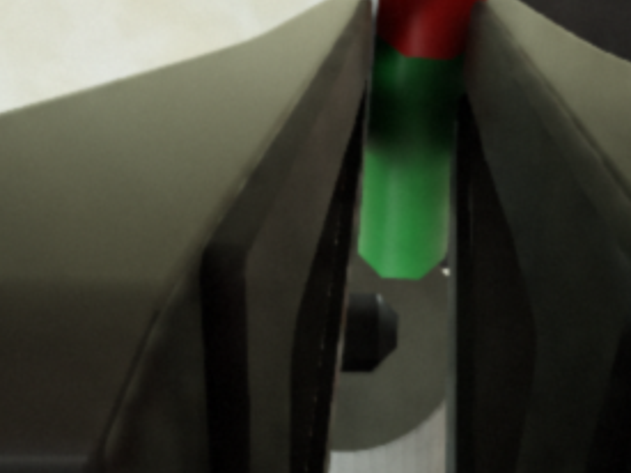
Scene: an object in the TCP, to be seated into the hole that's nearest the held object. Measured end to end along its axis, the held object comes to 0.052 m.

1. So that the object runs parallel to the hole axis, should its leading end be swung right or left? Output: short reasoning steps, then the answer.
Leading end at [402, 242]
30 mm back along its center line: [422, 77]
If it were straight, that would be at [402, 80]
The difference has a component of 20.0 px right
At about 8.31 px/mm, that's 20.0 / 8.31 = 2.4 mm
Its tail end leans asin(2.4 / 30) = 5° that way, so its leading end points left
Answer: Right
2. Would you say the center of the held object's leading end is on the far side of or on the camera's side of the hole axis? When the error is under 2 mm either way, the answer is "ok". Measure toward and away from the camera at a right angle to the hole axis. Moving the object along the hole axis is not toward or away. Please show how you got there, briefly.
Leading end at [402, 242], hole at [357, 330]
Gap along the axis ≈ 27.3 mm
Pushed straight in, it lands at [402, 353]
Its miss has a component of 26.8 px towards the camera
Scale that way ≈ 6.22 px/mm
Offset = 26.8 / 6.22 = 4.3 mm
Answer: Camera's side
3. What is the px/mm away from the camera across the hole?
6.1
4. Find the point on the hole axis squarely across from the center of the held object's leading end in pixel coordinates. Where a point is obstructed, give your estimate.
[352, 219]
